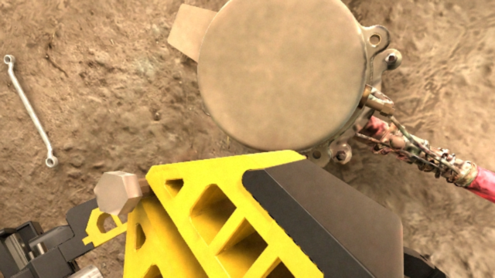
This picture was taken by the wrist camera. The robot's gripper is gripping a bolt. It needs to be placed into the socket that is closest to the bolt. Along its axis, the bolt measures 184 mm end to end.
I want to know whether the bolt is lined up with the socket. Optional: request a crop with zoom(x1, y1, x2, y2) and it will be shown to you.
zoom(260, 100, 360, 200)
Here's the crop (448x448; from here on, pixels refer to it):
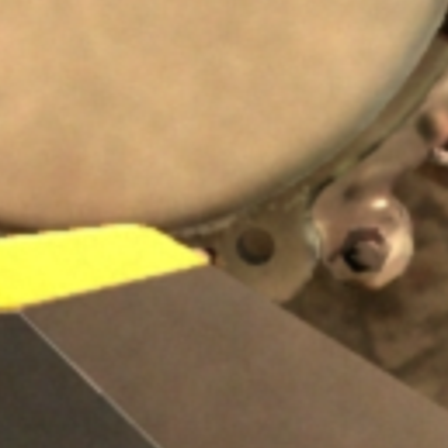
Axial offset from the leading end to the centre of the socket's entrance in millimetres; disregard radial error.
Hard to tell when looking along the axis: roughly 0 to 13 mm. A side view would help.
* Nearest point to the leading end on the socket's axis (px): (253, 250)
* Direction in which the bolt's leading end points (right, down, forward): [0.40, 0.01, 0.92]
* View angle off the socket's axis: 9.6°
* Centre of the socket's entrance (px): (255, 246)
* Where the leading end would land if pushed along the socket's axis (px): (210, 261)
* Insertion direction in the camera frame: [0.27, -0.10, 0.96]
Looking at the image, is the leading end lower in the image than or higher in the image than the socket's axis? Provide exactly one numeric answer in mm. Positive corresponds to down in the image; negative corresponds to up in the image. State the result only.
2.6
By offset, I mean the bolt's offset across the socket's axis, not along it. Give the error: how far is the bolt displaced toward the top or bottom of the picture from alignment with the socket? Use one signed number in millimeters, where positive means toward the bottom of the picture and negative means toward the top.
+2.6 mm
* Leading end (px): (207, 264)
